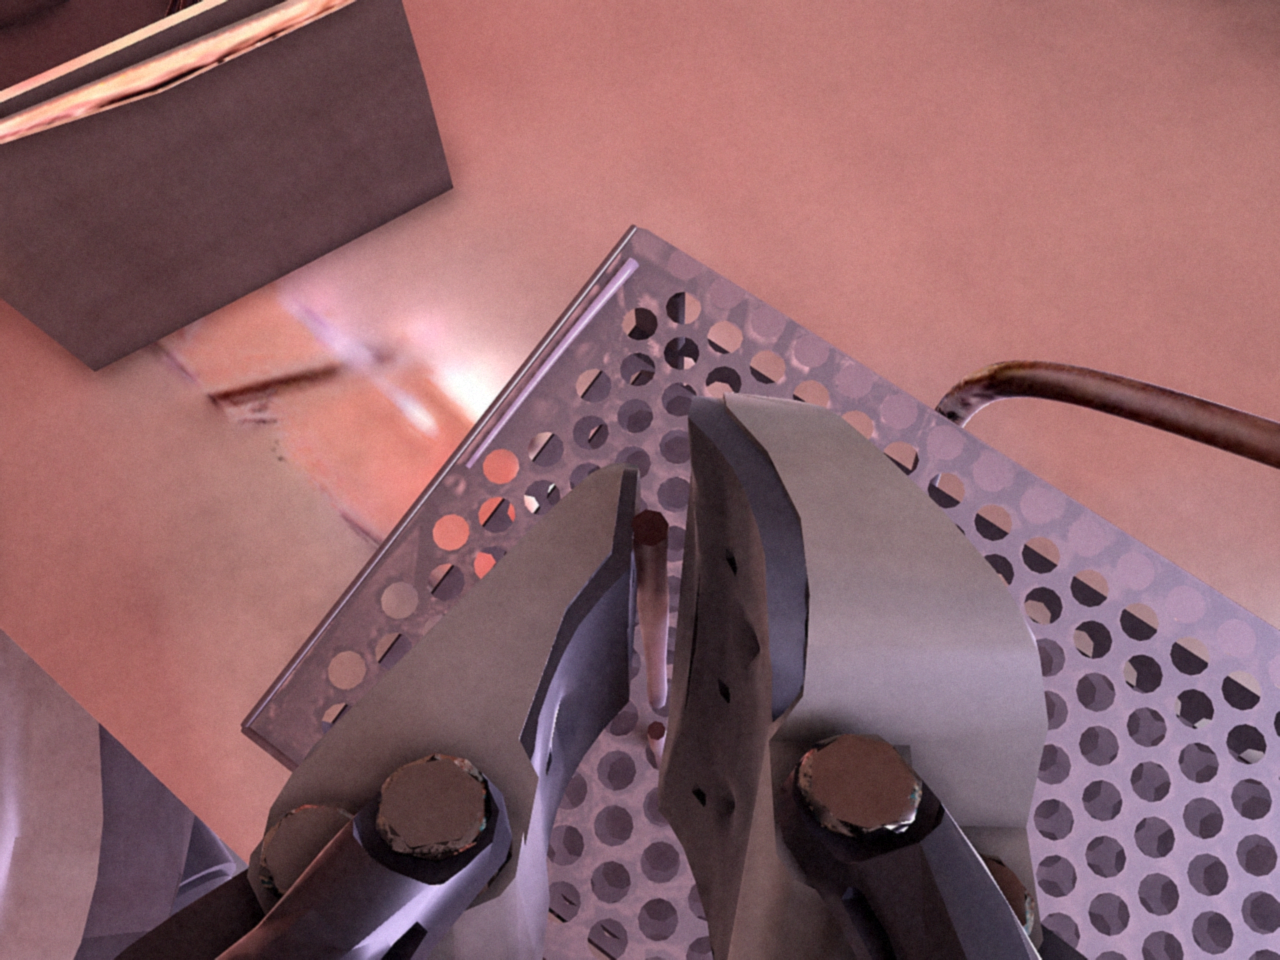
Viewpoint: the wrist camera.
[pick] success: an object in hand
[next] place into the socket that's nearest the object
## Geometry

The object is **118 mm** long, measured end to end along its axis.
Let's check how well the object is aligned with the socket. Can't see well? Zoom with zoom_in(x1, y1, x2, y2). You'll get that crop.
zoom_in(620, 640, 740, 760)
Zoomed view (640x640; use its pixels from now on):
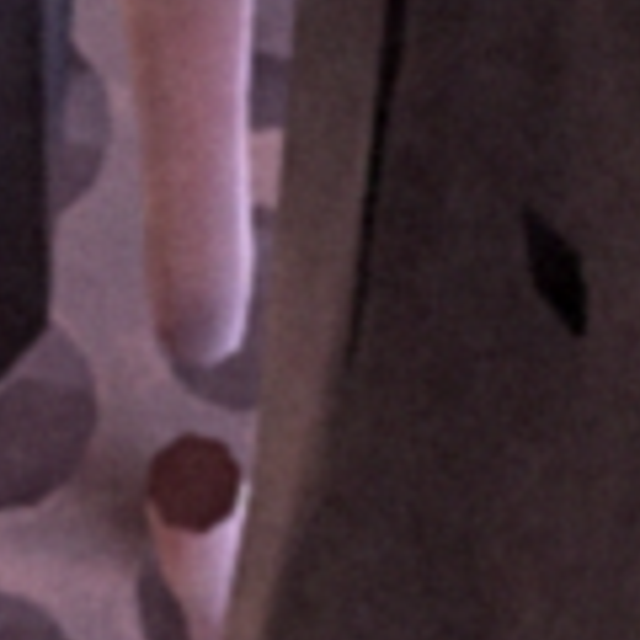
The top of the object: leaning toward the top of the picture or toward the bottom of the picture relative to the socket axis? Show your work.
Leading end at (200, 320)
50 mm back along its center line: (188, 75)
If it were straight, that would be at (173, 170)
The difference has a component of 95.0 px toward the top of the picture
At about 36.28 px/mm, that's 95.0 / 36.28 = 2.6 mm
Its top leans asin(2.6 / 50) = 3° that way, so its leading end points toward the bottom of the picture
Final answer: up
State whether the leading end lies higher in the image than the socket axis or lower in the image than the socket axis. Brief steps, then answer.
Leading end at (200, 320), socket at (252, 309)
Gap along the axis ≈ 24.5 mm
Pushed straight in, it lands at (209, 371)
Its miss has a component of 62.3 px toward the bottom of the picture
Scale that way ≈ 25.91 px/mm
Offset = 62.3 / 25.91 = 2.4 mm
Final answer: lower
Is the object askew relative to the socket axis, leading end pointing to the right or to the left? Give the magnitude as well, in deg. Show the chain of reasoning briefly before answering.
Leading end at (200, 320)
50 mm back along its center line: (188, 75)
If it were straight, that would be at (173, 170)
The difference has a component of 16.1 px to the right
At about 36.08 px/mm, that's 16.1 / 36.08 = 0.4 mm
Its top leans asin(0.4 / 50) = 0° that way
Final answer: 0 degrees
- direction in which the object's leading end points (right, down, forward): [0.02, 0.31, 0.95]
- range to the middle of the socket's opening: 25.0 cm
